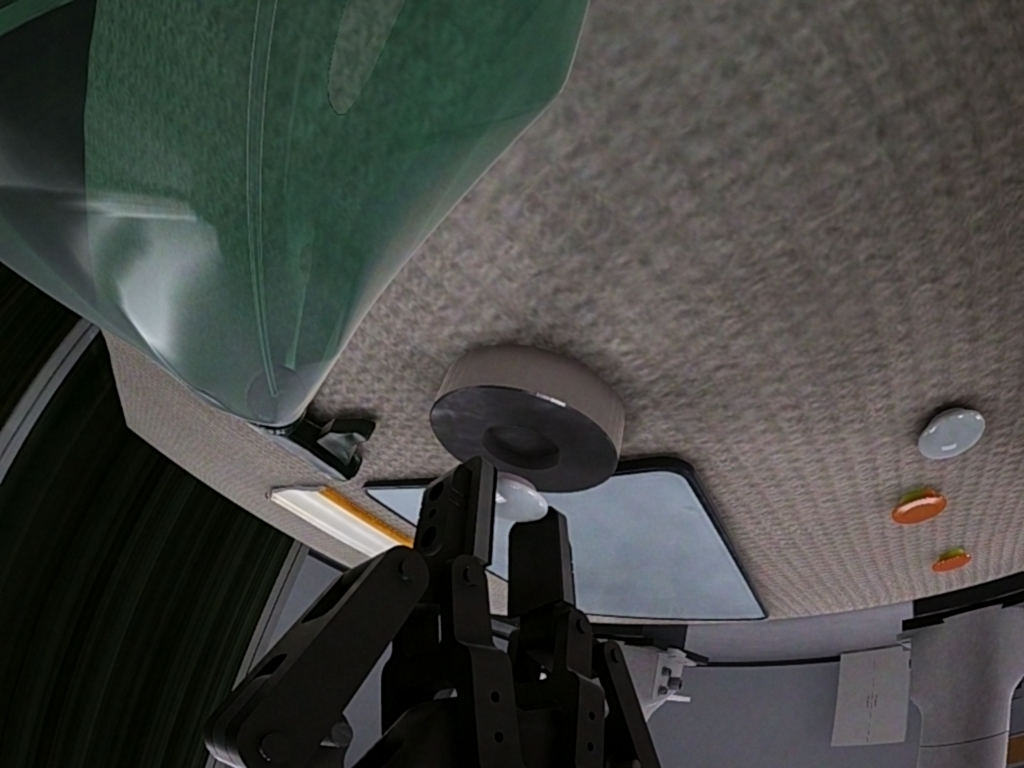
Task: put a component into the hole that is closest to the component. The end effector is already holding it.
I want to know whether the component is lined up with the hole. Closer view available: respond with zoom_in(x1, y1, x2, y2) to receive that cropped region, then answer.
zoom_in(450, 340, 610, 500)
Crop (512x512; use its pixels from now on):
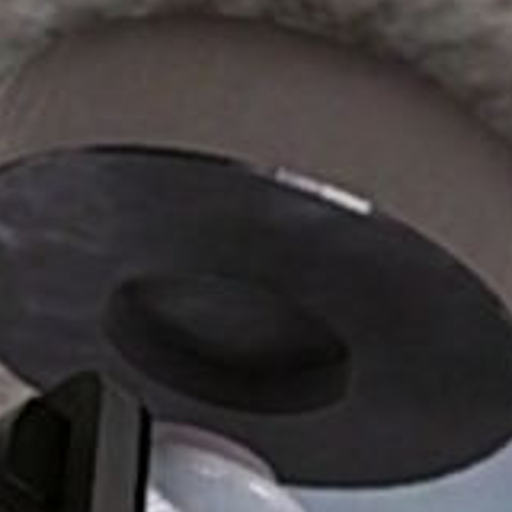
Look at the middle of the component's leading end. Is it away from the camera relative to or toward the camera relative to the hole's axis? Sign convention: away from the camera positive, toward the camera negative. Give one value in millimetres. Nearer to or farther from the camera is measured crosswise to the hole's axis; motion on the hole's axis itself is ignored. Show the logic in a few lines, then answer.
Leading end at (188, 468), hole at (225, 349)
Gap along the axis ≈ 17.1 mm
Pushed straight in, it lands at (229, 335)
Its miss has a component of 13.5 px toward the camera
Scale that way ≈ 4.21 px/mm
Offset = 13.5 / 4.21 = 3.2 mm
So: -3.2
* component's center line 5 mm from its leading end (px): (176, 508)
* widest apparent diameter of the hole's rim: 263 px
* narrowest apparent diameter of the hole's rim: 126 px
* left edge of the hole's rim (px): (100, 310)
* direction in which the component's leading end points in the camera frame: [0.25, -0.75, 0.61]
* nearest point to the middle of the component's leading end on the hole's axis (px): (185, 479)
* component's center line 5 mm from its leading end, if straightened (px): (176, 508)
